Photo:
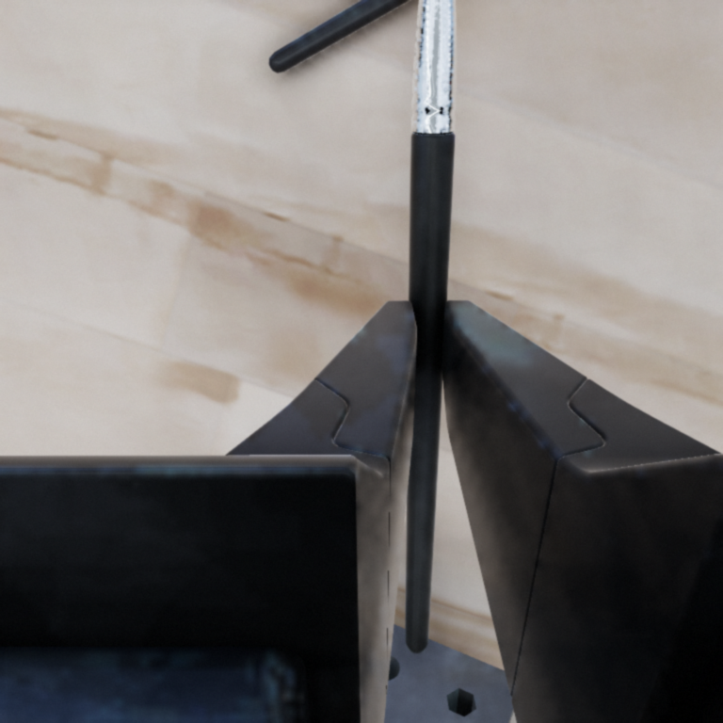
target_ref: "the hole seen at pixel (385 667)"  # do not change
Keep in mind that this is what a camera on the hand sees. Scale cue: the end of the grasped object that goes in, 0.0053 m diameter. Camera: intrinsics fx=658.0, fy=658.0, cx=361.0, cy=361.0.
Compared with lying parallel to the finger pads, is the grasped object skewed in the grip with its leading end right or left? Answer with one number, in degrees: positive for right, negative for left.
0
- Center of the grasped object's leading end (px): [416, 648]
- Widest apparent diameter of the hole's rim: 30 px
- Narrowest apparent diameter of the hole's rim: 26 px
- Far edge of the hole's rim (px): [385, 654]
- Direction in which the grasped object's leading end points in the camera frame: [0.02, 0.89, 0.45]
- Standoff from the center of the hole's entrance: 6.9 mm
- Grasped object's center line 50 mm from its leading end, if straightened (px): [427, 455]
